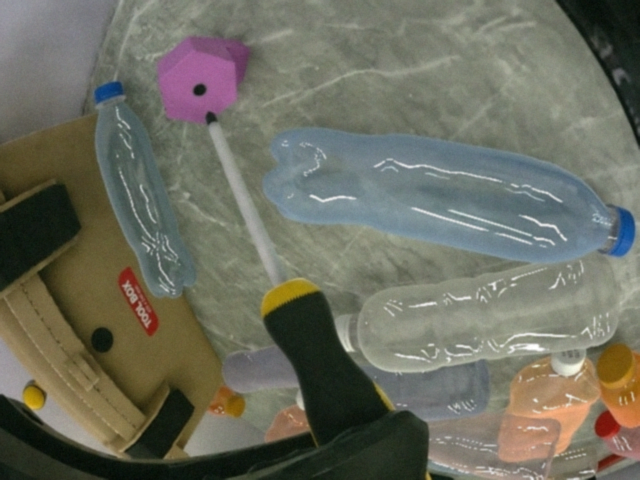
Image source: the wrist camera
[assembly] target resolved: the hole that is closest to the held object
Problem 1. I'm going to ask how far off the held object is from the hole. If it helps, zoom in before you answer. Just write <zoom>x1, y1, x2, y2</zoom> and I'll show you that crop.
<zoom>160, 50, 260, 150</zoom>
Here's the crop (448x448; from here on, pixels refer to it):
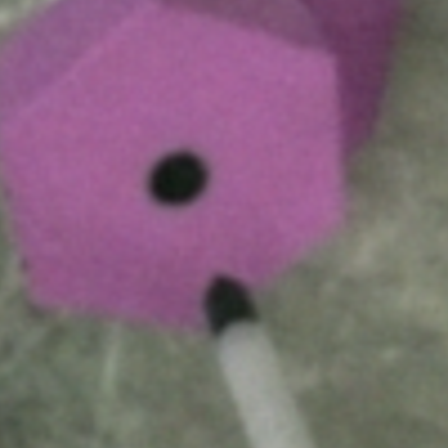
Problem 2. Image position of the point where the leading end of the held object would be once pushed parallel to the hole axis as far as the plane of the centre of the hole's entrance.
(185, 190)
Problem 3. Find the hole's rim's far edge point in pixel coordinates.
(186, 202)
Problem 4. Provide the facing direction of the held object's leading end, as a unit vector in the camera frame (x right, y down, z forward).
[-0.45, -0.82, 0.35]
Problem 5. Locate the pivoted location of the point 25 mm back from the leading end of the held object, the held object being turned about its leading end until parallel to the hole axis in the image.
(264, 402)
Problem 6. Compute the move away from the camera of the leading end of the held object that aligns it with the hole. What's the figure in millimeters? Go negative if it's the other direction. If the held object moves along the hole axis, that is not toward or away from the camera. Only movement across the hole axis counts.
-2.0
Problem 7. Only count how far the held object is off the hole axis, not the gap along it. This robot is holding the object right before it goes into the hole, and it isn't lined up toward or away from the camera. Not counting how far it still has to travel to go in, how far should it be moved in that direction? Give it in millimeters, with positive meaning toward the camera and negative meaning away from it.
+2.0 mm
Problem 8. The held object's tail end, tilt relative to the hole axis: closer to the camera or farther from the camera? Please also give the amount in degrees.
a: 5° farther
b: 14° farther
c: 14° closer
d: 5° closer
a
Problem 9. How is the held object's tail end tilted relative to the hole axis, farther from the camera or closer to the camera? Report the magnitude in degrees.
farther, 5°
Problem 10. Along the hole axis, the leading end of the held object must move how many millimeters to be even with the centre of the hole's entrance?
23.8 mm
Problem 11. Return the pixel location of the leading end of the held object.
(218, 280)
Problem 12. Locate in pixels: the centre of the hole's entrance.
(178, 179)
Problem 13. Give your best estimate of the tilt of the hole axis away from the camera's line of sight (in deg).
28°
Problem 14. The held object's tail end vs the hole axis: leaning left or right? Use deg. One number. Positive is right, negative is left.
0
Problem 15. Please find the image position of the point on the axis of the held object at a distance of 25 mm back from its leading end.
(271, 417)
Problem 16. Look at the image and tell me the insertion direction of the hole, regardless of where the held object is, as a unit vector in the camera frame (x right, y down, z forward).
[-0.44, -0.78, 0.44]
